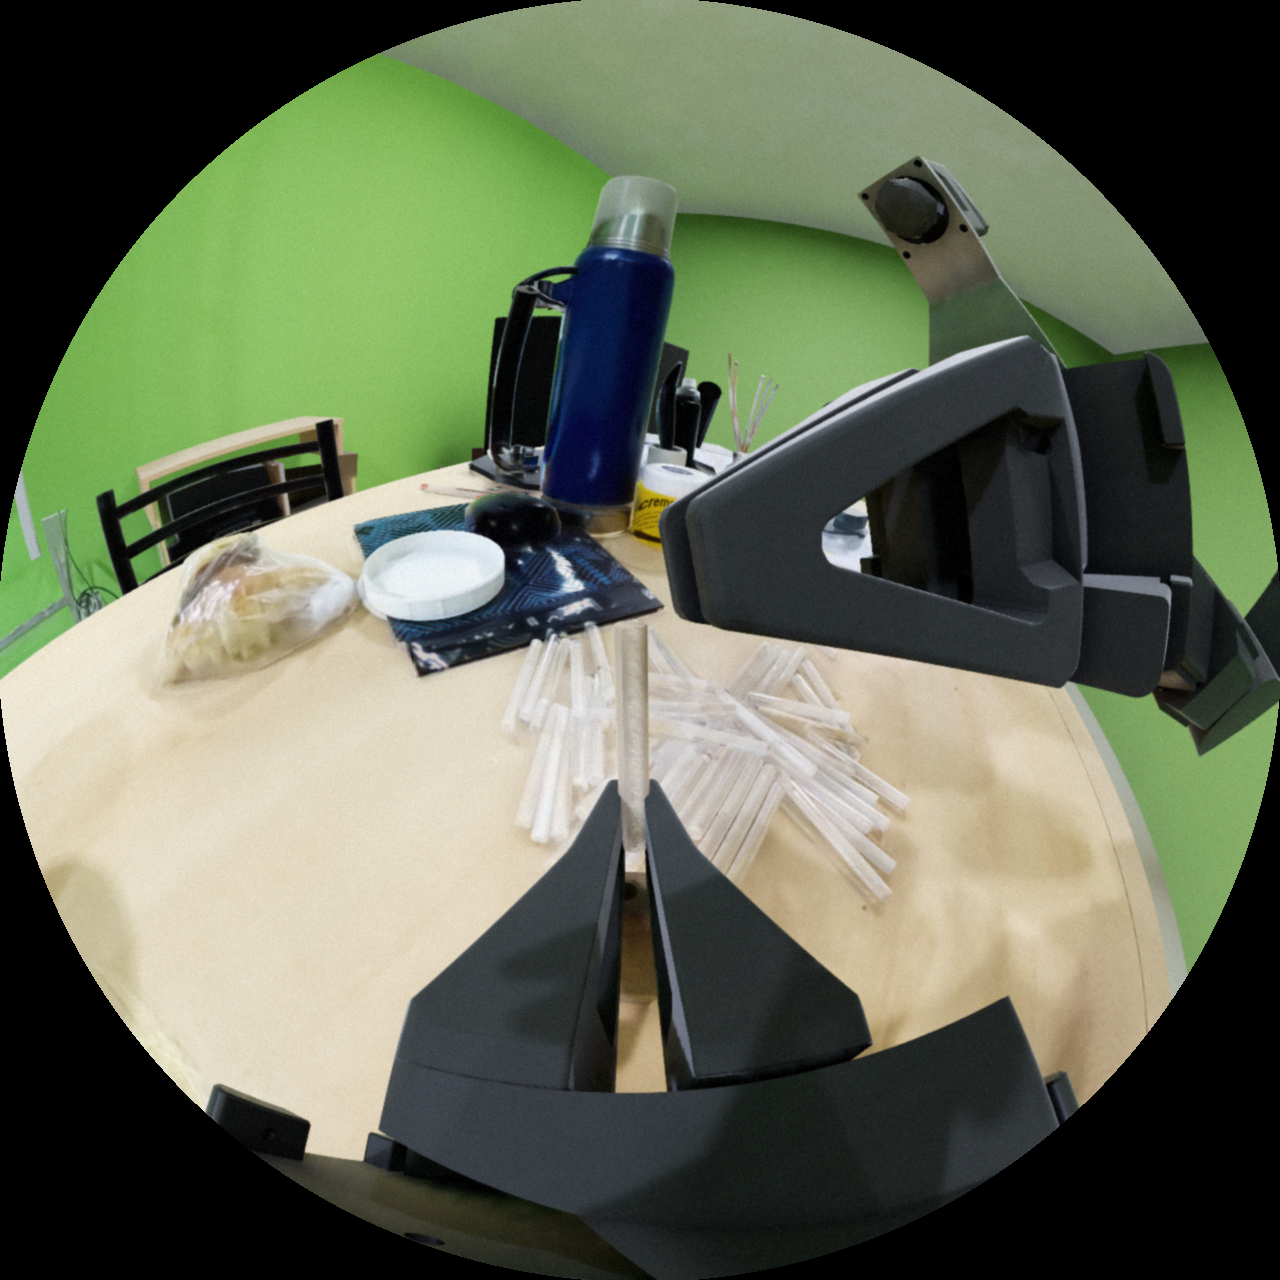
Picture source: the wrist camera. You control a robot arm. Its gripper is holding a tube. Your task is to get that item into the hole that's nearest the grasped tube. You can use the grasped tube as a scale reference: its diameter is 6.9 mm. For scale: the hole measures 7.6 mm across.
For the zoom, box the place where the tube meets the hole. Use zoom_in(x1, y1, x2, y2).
zoom_in(540, 710, 770, 940)
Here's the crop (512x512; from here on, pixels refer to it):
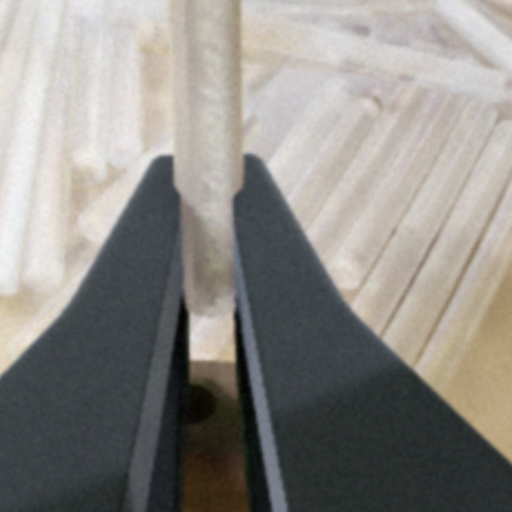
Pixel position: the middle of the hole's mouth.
(184, 403)
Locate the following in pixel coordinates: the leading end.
(212, 300)
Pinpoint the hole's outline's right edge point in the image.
(217, 403)
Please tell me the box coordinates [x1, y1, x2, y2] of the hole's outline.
[151, 382, 216, 425]
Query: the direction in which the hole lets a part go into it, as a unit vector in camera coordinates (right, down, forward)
[-0.01, 0.99, 0.17]
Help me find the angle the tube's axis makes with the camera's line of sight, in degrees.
50 deg
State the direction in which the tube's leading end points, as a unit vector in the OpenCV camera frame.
[0.02, 0.97, 0.23]
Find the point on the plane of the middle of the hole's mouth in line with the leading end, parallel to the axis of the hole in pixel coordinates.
(211, 401)
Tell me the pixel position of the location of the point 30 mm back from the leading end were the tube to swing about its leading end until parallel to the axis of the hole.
(213, 46)
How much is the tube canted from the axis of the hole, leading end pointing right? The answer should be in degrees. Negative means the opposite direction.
+1
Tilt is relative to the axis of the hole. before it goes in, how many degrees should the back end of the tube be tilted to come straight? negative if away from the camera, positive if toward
-3°
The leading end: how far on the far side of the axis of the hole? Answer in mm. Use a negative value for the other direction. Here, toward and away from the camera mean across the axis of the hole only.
+0.4
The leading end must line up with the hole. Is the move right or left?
Left
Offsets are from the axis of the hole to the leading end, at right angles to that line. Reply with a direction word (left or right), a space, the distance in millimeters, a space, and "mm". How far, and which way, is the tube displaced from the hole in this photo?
right 3.2 mm
